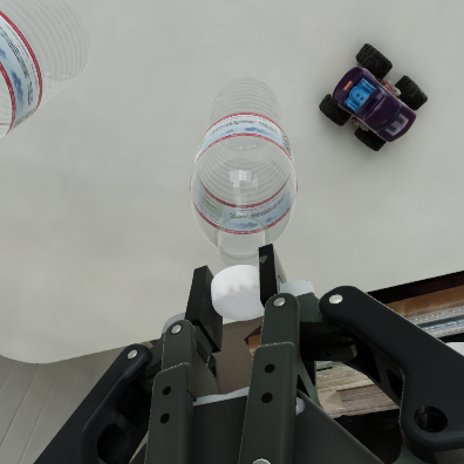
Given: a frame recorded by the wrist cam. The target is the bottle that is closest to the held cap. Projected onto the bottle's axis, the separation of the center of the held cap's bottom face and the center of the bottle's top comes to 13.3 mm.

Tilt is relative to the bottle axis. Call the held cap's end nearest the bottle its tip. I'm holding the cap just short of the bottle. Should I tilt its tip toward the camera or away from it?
Away from the camera.
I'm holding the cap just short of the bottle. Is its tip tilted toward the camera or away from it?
Toward the camera.
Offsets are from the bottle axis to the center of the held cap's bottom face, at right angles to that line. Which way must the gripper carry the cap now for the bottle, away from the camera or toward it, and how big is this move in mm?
Toward the camera, 8.8 mm.
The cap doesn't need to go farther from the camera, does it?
No, it doesn't.
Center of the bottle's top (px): [241, 252]
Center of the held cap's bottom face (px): [241, 284]
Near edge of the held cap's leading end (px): [241, 263]
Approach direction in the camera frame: [0.05, -0.71, 0.71]
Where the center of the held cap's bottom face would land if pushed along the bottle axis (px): [241, 266]
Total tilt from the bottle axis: 7.0 degrees
